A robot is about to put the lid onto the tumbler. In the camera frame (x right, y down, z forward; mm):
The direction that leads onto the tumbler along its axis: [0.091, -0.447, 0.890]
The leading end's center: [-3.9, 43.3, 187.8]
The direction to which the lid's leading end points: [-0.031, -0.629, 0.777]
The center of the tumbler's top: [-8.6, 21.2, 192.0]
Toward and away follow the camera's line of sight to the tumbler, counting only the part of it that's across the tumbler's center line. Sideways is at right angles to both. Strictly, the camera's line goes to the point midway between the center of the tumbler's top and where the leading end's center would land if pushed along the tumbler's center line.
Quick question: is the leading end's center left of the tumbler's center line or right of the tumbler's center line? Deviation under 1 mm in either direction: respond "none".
Right
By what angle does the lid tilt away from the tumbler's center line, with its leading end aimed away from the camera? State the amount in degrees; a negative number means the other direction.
-11
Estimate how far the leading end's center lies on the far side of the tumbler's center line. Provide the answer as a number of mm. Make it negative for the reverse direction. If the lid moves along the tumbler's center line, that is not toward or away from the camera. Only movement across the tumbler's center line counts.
16.5
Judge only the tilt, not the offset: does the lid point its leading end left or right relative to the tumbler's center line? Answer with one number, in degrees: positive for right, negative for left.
-9
